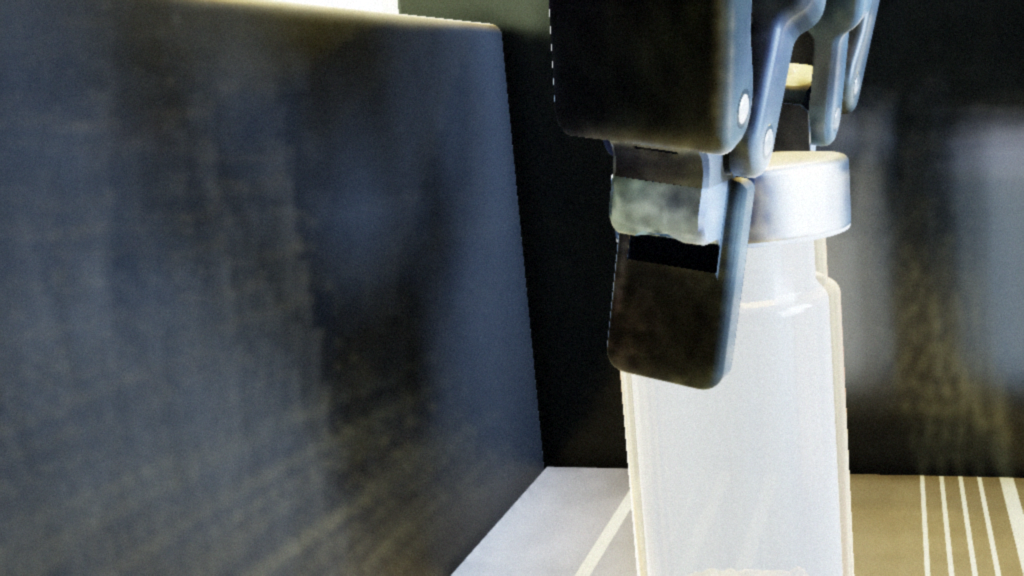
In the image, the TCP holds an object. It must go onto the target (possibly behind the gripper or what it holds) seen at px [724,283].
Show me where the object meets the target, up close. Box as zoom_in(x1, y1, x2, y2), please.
zoom_in(500, 0, 980, 480)
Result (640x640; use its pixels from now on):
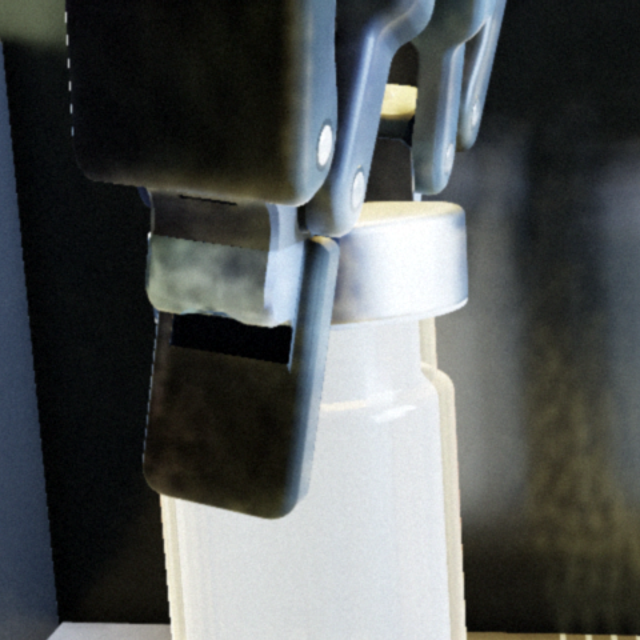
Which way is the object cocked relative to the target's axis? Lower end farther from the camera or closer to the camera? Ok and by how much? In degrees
0°
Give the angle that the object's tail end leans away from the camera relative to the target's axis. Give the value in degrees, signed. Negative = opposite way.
0
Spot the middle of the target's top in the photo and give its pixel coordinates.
(299, 378)
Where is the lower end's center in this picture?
(307, 310)
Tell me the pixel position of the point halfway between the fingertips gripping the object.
(272, 467)
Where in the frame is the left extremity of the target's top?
(156, 387)
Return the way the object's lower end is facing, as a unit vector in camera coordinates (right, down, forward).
[0.09, 0.98, 0.17]
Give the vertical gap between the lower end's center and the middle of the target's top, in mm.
10 mm
